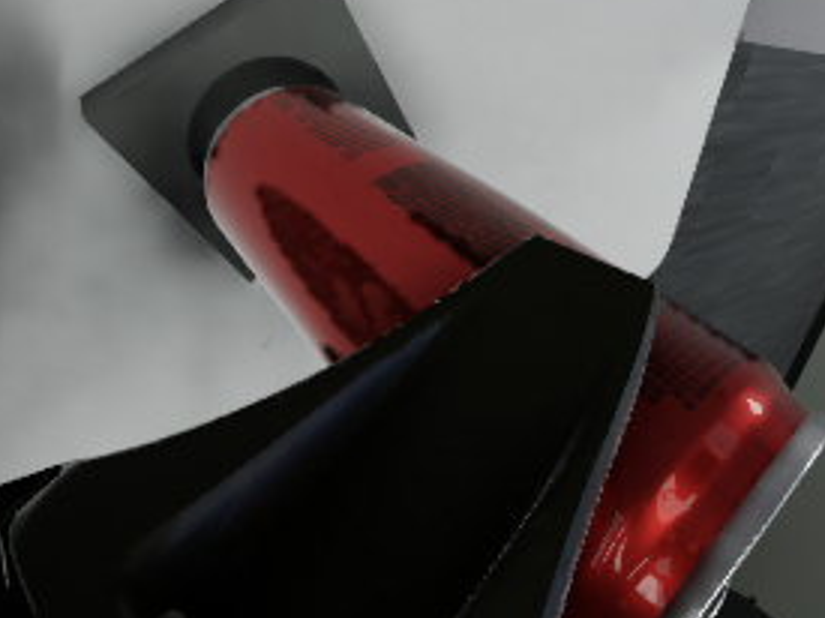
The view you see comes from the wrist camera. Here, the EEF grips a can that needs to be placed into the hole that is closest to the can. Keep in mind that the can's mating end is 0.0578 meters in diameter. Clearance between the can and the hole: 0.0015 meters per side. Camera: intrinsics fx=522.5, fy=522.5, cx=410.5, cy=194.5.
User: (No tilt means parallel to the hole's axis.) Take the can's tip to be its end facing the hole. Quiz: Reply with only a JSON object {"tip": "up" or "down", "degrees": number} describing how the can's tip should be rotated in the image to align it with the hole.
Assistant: {"tip": "down", "degrees": 5.8}
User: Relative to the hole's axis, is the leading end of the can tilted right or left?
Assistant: Left
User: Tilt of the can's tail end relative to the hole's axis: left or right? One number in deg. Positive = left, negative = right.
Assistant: -5.6
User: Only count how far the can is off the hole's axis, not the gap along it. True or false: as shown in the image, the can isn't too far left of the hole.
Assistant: False
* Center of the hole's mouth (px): (275, 140)
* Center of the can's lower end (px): (284, 161)
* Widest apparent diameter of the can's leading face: 161 px
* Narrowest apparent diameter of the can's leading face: 133 px
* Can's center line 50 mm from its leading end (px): (366, 236)
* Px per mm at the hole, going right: 2.7
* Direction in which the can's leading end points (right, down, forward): [-0.60, -0.45, 0.66]
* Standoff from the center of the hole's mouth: 21 mm
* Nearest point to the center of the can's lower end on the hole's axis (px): (296, 159)
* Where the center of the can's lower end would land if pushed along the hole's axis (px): (264, 142)
